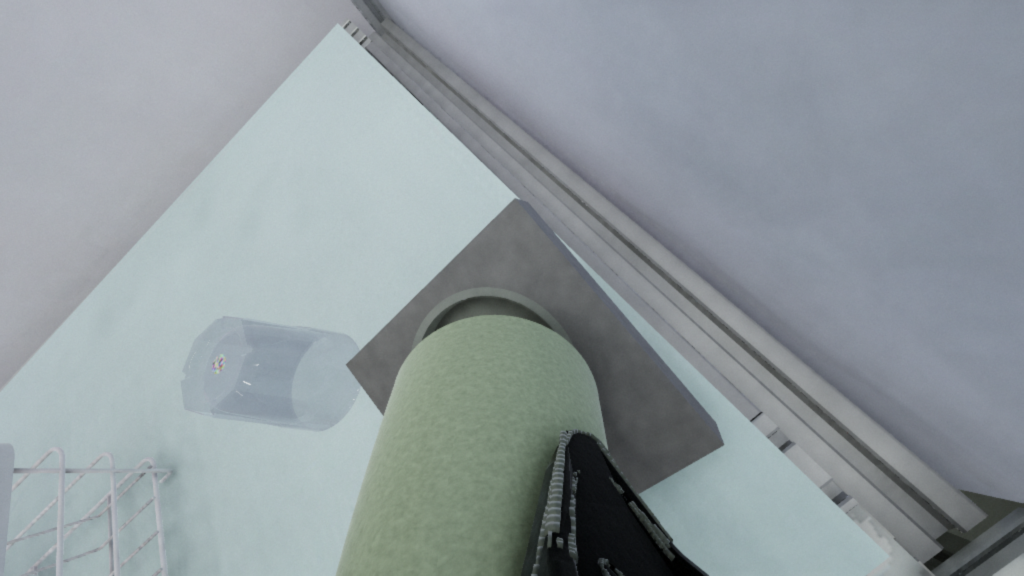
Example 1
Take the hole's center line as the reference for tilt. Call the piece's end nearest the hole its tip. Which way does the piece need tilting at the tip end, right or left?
Right

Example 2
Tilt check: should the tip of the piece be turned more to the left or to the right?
right

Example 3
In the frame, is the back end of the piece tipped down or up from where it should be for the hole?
down

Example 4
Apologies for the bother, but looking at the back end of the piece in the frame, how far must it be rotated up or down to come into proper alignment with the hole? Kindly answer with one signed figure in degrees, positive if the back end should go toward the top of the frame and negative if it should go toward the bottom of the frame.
+9°

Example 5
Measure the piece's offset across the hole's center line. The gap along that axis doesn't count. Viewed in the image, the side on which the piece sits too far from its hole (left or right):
Right

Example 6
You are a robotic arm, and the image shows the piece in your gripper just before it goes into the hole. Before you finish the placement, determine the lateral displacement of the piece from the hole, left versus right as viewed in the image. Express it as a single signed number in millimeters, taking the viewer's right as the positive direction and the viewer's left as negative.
+15.9 mm

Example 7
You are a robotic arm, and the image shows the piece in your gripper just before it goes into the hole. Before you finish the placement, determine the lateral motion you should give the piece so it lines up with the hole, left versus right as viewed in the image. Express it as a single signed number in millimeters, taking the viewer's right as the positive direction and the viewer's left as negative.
-15.9 mm
